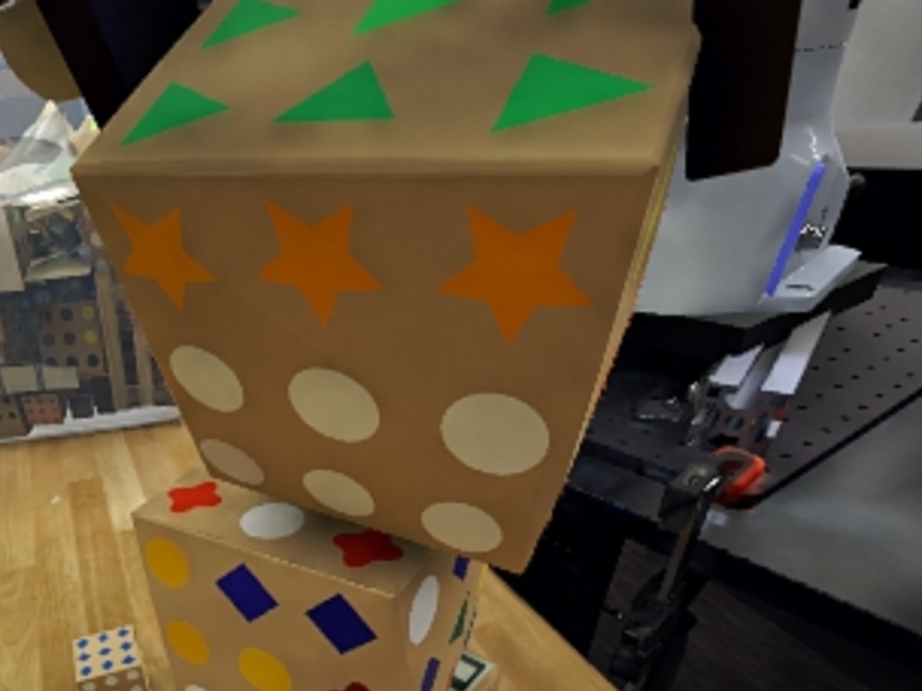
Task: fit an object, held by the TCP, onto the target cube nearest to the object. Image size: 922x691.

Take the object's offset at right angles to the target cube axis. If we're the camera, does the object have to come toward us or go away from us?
away from us

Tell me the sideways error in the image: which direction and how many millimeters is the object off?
Right, 16.6 mm

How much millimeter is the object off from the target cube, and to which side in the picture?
16.6 mm to the right

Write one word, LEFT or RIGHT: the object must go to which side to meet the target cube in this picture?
LEFT

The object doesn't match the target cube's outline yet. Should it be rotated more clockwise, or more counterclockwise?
It should be rotated more clockwise.

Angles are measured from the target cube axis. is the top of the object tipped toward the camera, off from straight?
yes

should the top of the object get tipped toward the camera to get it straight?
no

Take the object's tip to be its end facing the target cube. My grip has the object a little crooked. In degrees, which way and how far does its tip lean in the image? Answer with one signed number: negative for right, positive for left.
-5.0°

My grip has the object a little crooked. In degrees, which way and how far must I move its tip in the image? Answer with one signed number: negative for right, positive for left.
5.0°
